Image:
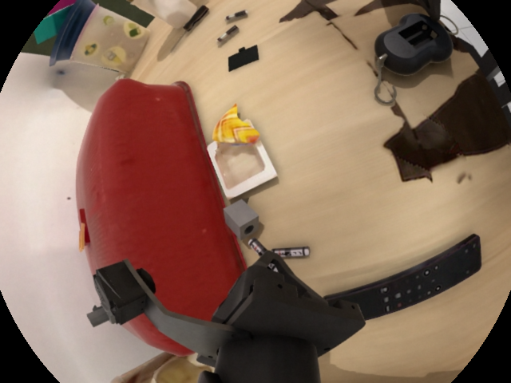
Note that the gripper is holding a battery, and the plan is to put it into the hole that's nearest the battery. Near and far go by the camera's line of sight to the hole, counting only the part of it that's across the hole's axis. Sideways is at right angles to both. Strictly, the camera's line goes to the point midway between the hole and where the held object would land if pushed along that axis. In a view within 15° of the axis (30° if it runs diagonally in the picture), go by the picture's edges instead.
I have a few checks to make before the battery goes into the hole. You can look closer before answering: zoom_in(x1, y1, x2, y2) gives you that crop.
zoom_in(190, 180, 290, 280)
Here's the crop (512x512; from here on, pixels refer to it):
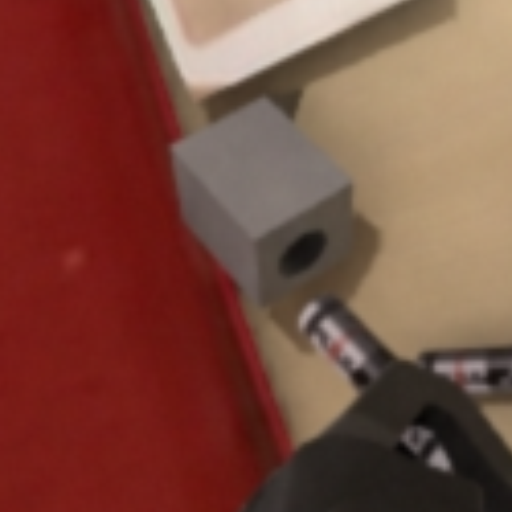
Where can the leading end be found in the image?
(314, 307)
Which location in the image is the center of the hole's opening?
(303, 253)
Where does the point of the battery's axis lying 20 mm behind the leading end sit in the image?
(377, 374)
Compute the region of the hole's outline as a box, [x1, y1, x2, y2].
[278, 230, 327, 276]
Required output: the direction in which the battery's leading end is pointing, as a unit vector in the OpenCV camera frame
[-0.62, -0.53, 0.58]
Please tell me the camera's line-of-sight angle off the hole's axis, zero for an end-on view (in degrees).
61°
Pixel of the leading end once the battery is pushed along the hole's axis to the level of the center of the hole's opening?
(286, 277)
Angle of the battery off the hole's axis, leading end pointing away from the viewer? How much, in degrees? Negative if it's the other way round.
0
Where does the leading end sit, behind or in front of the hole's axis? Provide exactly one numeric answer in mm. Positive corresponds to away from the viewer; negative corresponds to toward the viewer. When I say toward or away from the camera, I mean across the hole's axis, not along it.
+2.4
